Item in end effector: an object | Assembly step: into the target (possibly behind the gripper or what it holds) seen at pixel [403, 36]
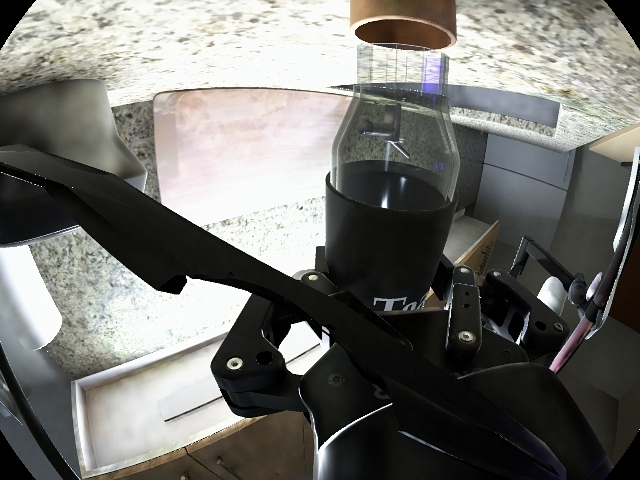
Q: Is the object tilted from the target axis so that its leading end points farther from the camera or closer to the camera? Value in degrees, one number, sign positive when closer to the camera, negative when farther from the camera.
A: 9

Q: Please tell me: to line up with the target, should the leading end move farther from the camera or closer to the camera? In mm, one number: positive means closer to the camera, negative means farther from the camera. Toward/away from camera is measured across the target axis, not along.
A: 0

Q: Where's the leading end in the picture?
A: (402, 51)

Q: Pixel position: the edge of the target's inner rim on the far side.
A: (402, 49)

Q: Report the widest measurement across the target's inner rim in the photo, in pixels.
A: 97 px

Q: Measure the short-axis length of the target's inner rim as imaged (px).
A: 30 px

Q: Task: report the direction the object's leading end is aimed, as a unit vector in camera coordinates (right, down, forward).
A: [-0.01, -0.82, -0.58]

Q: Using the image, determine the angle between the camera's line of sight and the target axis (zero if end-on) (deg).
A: 70°

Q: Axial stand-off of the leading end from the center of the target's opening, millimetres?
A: 7 mm

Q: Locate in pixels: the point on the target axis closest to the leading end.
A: (402, 50)

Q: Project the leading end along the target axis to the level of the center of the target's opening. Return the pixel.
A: (402, 37)

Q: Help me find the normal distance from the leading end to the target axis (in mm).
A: 0 mm
